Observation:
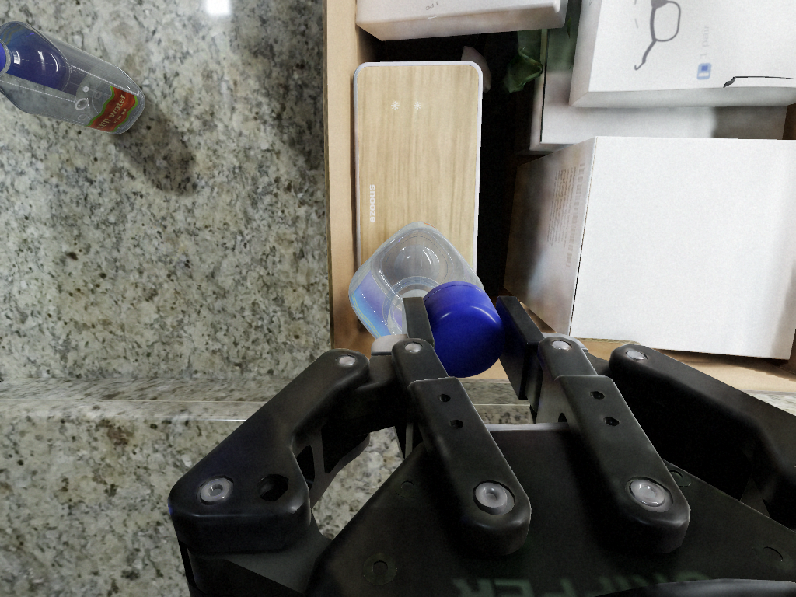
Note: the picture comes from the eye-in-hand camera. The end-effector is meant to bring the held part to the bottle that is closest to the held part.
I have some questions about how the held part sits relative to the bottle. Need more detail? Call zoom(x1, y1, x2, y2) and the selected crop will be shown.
zoom(310, 190, 510, 390)
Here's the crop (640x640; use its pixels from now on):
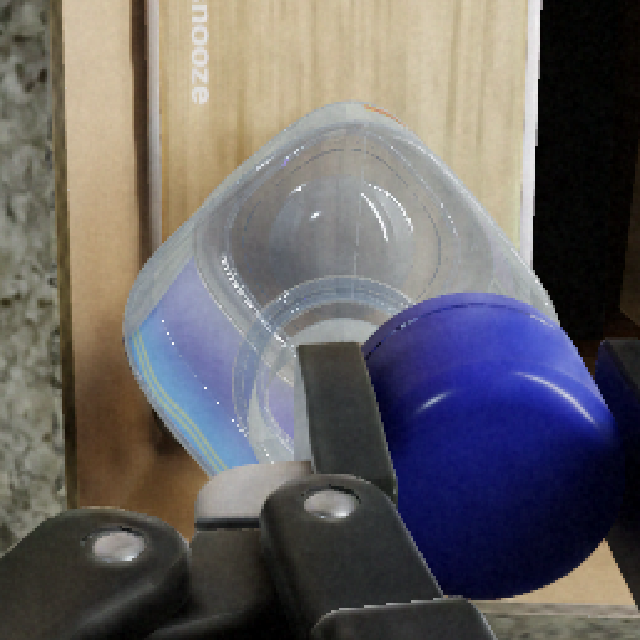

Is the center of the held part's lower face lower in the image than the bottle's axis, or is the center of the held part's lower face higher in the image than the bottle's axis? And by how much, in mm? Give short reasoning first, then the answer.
Leading end at [462, 406], bottle at [343, 421]
Gap along the axis ≈ 12.5 mm
Pushed straight on, it lands at [454, 383]
Its miss has a component of 39.2 px up in the image
Scale that way ≈ 7.39 px/mm
Offset = 39.2 / 7.39 = 5.3 mm
Final answer: 5.3 mm higher

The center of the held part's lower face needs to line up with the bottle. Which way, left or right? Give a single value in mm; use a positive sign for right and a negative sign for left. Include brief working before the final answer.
Leading end at [462, 406], bottle at [343, 421]
Gap along the axis ≈ 12.5 mm
Pushed straight on, it lands at [454, 383]
Its miss has a component of 110.5 px right
Scale that way ≈ 7.64 px/mm
Offset = 110.5 / 7.64 = 14.5 mm
Final answer: -14.5

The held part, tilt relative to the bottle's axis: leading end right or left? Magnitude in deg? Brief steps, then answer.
Leading end at [462, 406]
20 mm back along its center line: [493, 488]
If it were straight, that would be at [478, 450]
The difference has a component of 16.9 px right
At about 9.22 px/mm, that's 16.9 / 9.22 = 1.8 mm
Its tail end leans asin(1.8 / 20) = 5° that way, so its leading end points left
Final answer: 5° left

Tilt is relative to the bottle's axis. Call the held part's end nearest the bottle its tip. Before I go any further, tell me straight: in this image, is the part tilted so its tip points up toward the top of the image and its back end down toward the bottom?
Yes
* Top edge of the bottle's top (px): [344, 326]
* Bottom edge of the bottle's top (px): [342, 513]
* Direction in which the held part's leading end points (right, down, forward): [-0.05, -0.41, 0.91]
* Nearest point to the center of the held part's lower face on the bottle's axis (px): [343, 446]
